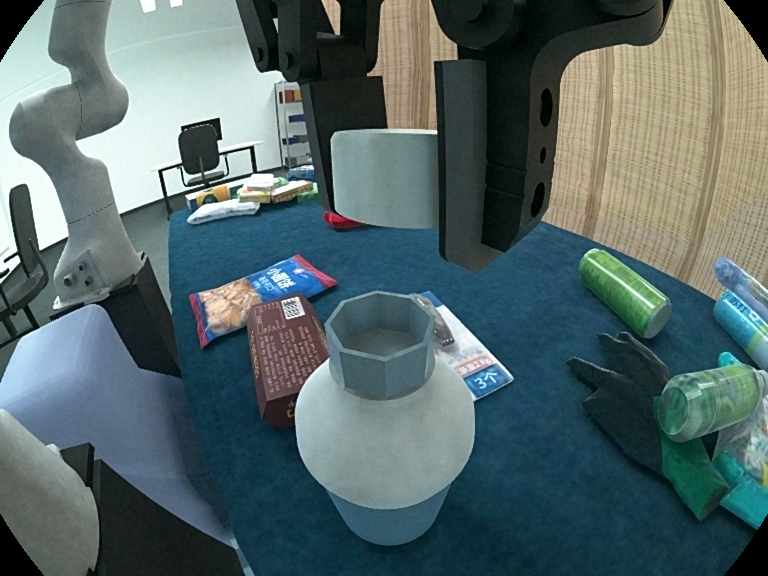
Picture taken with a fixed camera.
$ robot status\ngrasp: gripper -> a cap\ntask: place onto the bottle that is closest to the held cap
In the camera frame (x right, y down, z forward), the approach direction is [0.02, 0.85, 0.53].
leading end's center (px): x=410, y=203
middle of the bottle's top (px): x=380, y=320
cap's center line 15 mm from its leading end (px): x=411, y=141
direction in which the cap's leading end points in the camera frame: [0.00, 0.86, 0.52]
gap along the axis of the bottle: 30.4 mm
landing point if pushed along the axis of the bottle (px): x=408, y=306
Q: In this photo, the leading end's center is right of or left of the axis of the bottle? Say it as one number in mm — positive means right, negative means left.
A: 7.7
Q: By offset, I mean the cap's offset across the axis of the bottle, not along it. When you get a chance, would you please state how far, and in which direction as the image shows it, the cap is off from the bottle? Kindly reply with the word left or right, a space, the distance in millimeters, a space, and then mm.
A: right 7.7 mm
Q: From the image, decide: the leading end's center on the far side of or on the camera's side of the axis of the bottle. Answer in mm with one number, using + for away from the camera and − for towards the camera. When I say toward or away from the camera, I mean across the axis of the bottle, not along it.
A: 6.5
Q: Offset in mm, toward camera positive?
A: -6.5 mm
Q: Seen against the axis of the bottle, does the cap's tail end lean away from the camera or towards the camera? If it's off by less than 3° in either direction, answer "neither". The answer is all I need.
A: neither
